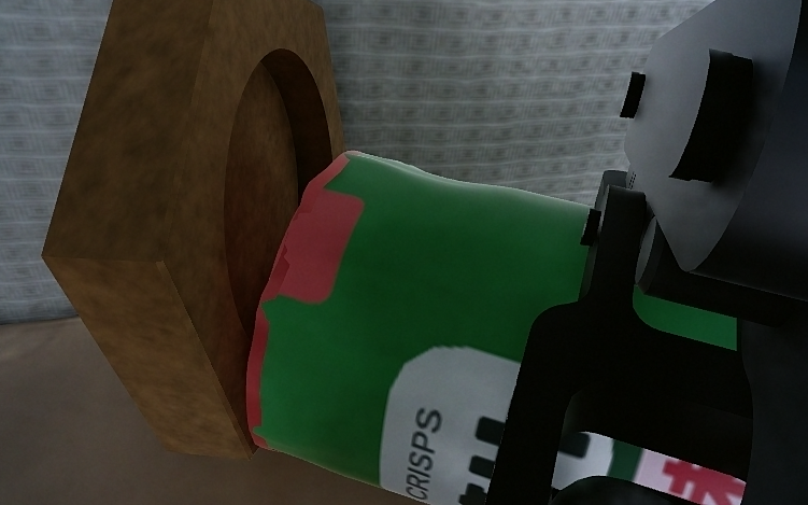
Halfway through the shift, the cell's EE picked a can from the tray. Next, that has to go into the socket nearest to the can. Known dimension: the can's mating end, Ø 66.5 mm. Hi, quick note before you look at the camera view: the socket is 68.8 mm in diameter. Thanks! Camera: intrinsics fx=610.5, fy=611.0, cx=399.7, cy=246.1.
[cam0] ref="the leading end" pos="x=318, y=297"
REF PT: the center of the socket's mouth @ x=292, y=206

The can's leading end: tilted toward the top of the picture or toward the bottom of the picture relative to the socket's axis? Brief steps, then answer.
Leading end at x=318, y=297
30 mm back along its center line: x=448, y=334
If it were straight, that would be at x=453, y=305
The difference has a component of 29.2 px toward the bottom of the picture
At about 4.7 px/mm, that's 29.2 / 4.7 = 6.2 mm
Its rear end leans asin(6.2 / 30) = 12° that way, so its leading end points toward the top of the picture
=> up
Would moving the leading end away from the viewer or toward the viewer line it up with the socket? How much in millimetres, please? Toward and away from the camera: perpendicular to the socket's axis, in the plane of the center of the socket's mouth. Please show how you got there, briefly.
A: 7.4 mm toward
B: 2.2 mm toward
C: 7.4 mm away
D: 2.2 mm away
Leading end at x=318, y=297, socket at x=292, y=206
Gap along the axis ≈ 7.9 mm
Pushed straight in, it lands at x=284, y=295
Its miss has a component of 3.4 px toward the viewer
Scale that way ≈ 1.53 px/mm
Offset = 3.4 / 1.53 = 2.2 mm
=> D
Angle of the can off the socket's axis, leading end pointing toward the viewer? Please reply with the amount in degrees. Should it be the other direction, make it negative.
-3
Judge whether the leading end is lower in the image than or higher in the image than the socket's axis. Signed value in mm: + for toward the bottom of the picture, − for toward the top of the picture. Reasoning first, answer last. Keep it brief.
Leading end at x=318, y=297, socket at x=292, y=206
Gap along the axis ≈ 7.9 mm
Pushed straight in, it lands at x=284, y=295
Its miss has a component of 88.5 px toward the bottom of the picture
Scale that way ≈ 4.42 px/mm
Offset = 88.5 / 4.42 = 20.0 mm
=> 20.0
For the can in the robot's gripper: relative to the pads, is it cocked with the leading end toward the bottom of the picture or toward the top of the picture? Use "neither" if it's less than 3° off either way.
neither
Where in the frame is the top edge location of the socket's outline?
x=299, y=56
